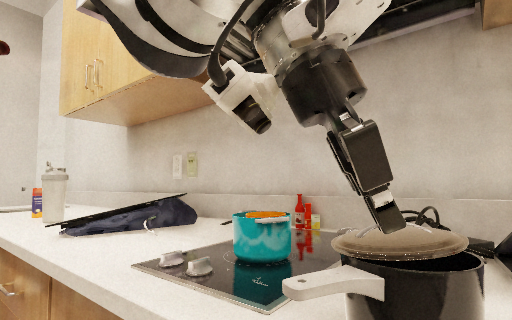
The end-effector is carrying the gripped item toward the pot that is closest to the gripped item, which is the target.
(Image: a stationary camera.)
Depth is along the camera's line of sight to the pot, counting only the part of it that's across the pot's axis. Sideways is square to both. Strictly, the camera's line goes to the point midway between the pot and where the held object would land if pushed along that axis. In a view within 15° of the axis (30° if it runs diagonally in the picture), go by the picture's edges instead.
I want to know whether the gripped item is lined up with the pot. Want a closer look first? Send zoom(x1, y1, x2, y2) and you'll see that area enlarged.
zoom(222, 30, 512, 320)
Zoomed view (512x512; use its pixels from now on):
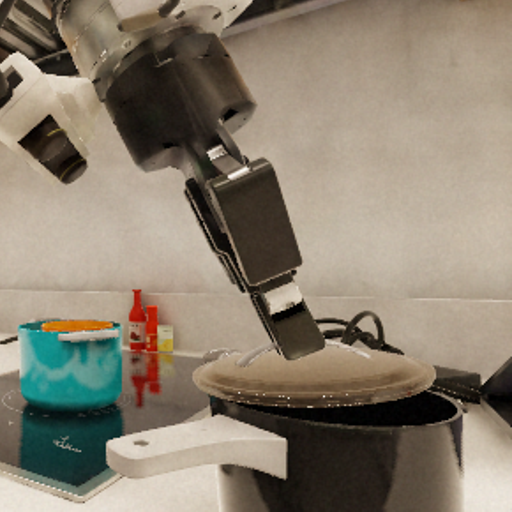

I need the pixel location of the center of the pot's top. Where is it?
[322, 392]

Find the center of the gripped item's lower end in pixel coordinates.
[303, 377]

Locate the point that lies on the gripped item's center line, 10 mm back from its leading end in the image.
[300, 358]

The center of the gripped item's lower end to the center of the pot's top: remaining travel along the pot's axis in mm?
7.2 mm

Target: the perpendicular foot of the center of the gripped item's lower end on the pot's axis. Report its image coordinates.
[321, 378]

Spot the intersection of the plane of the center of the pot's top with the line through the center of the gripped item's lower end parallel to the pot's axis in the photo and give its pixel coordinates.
[304, 391]

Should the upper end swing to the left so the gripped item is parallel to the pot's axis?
No
